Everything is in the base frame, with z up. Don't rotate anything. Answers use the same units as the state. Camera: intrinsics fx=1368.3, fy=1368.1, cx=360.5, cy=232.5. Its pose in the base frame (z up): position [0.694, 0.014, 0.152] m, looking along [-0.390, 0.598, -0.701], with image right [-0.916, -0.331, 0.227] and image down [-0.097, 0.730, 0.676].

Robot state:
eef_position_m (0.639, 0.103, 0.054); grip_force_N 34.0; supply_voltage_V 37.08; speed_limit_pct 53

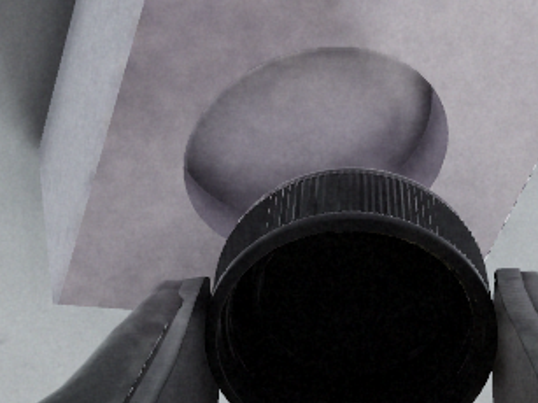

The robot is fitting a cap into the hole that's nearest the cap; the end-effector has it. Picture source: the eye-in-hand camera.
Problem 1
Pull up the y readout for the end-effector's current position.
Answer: 0.103
